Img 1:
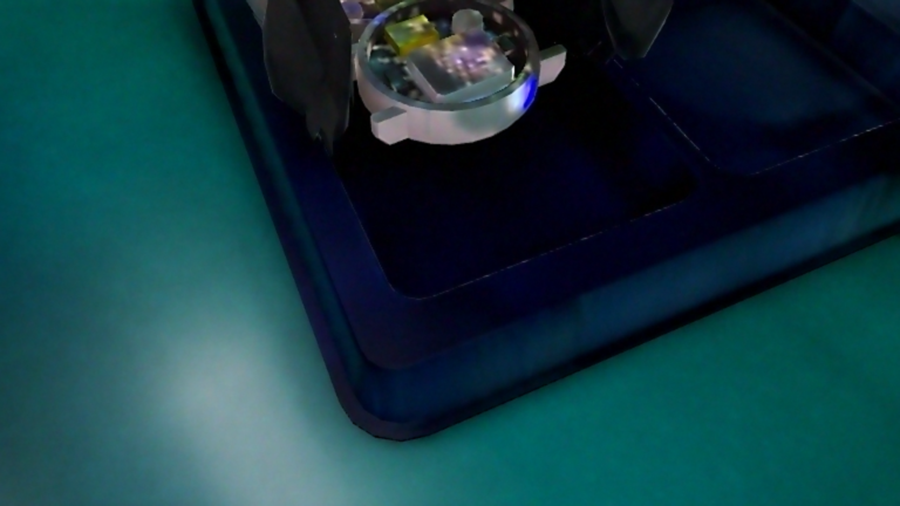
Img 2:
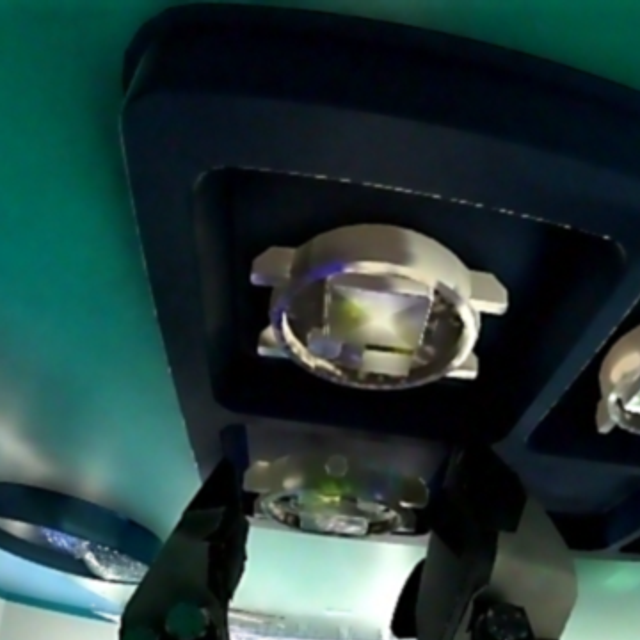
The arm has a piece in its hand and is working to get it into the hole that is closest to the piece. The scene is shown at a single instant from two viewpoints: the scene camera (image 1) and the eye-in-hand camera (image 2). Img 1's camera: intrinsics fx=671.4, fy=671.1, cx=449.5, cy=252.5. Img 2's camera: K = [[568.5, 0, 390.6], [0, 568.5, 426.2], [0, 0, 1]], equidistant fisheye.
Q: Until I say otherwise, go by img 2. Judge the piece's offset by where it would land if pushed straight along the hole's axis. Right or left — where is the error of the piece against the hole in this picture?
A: Left
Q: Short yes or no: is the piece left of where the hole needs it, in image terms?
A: Yes
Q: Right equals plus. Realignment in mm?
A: 1.3 mm
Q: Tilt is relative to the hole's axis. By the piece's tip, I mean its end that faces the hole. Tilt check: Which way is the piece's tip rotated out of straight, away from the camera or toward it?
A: The tip is rotated 2° toward the camera.
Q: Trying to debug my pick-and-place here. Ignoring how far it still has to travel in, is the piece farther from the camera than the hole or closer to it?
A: Closer
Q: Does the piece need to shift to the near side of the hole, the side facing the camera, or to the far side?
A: far
